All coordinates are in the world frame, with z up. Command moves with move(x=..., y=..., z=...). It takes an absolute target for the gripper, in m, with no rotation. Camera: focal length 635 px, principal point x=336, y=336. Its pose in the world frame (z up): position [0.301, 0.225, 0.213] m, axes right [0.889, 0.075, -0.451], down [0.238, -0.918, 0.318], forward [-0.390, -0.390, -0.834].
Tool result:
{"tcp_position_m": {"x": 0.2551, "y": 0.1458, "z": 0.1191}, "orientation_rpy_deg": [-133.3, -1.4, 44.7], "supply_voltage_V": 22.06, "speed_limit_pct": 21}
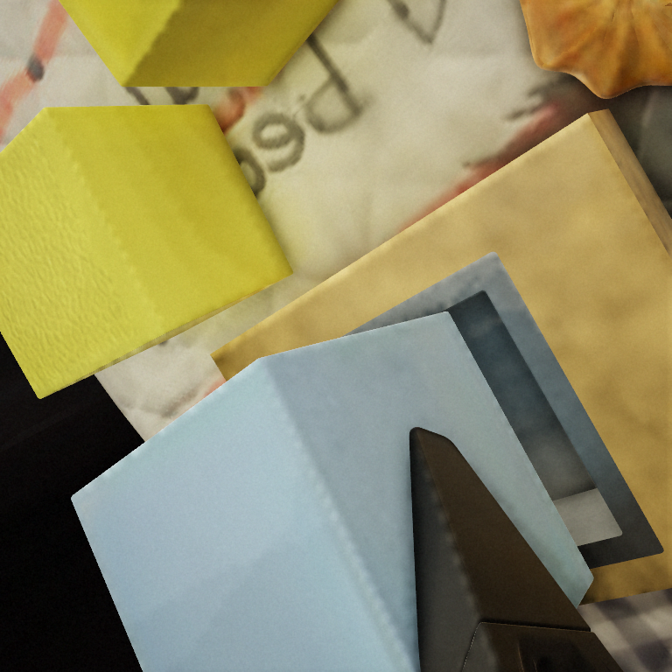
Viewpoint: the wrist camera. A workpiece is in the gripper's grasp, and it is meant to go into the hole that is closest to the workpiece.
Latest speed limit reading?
21%
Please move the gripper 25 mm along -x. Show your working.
Now at {"x": 0.2551, "y": 0.1458, "z": 0.1191}
Move by {"x": -0.0250, "y": 0.0000, "z": 0.0000}
x: 0.2551 - 0.0250 = 0.2301
y: 0.1458 + 0.0000 = 0.1458
z: 0.1191 + 0.0000 = 0.1191
Answer: move(x=0.2301, y=0.1458, z=0.1191)
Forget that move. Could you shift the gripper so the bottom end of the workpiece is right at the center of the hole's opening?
move(x=0.2580, y=0.1501, z=0.1095)
